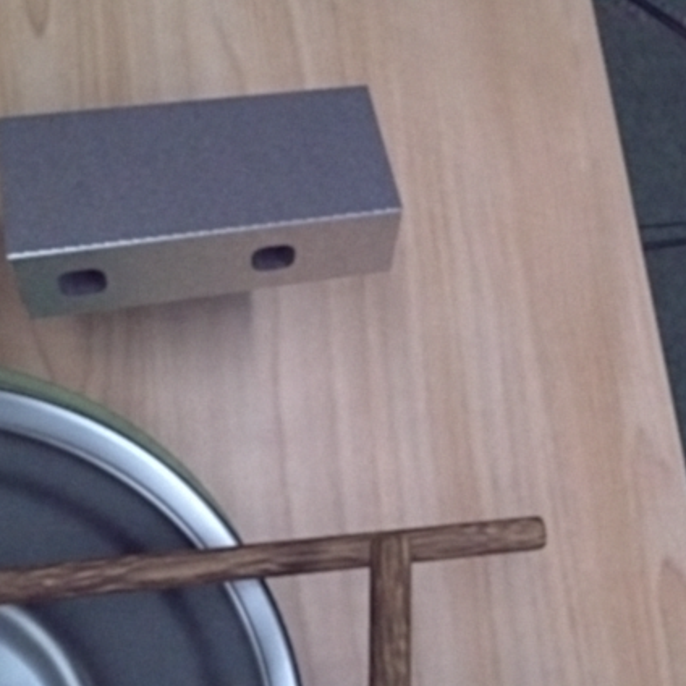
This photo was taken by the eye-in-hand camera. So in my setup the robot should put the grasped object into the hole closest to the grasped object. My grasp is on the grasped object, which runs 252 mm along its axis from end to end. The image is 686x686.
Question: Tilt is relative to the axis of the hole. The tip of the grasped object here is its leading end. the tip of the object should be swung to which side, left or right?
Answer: left
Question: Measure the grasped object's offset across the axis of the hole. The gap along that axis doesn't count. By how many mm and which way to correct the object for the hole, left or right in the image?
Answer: 9.6 mm left
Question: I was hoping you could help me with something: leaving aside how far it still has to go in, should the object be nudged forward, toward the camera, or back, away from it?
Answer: back
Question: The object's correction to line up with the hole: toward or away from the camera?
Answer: Away
